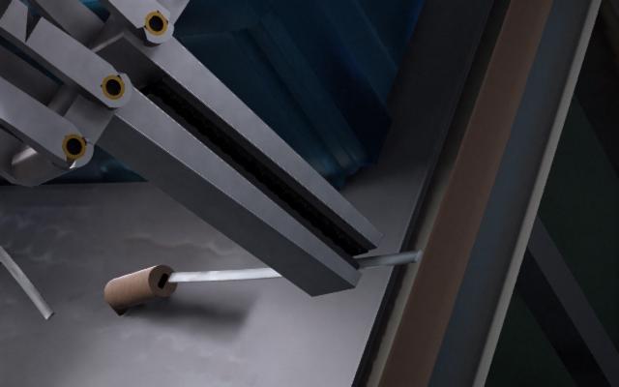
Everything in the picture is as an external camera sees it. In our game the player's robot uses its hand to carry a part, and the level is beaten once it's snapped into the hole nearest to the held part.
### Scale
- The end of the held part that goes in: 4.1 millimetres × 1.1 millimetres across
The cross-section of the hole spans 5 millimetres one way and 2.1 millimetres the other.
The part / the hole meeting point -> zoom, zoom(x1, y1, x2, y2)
zoom(150, 210, 250, 310)
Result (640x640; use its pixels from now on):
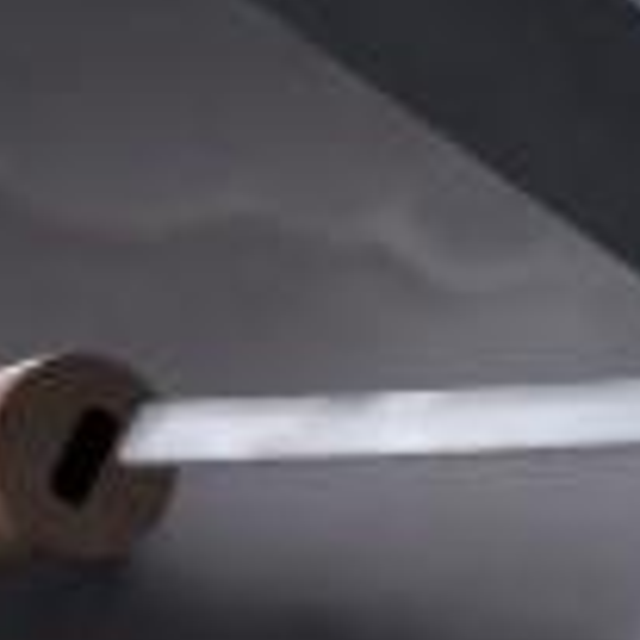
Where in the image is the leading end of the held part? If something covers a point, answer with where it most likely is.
(138, 435)
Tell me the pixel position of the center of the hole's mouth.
(84, 455)
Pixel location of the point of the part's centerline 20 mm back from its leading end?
(356, 416)
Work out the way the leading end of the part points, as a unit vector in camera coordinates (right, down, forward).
[-0.58, 0.09, 0.81]
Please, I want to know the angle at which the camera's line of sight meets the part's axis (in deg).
31
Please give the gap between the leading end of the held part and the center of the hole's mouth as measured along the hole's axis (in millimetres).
2.6
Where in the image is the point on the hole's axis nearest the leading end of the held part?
(106, 448)
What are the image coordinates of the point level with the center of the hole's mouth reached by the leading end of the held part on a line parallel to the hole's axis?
(115, 442)
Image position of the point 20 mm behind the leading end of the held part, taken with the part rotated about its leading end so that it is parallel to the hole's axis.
(317, 383)
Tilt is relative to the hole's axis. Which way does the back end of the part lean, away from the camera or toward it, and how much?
Away from the camera, 5 degrees.
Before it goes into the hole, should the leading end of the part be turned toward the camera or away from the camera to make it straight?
away
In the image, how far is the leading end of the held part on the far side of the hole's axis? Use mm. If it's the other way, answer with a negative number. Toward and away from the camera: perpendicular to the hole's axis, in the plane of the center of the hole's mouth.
1.8
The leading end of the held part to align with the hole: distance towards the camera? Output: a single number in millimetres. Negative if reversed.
1.8
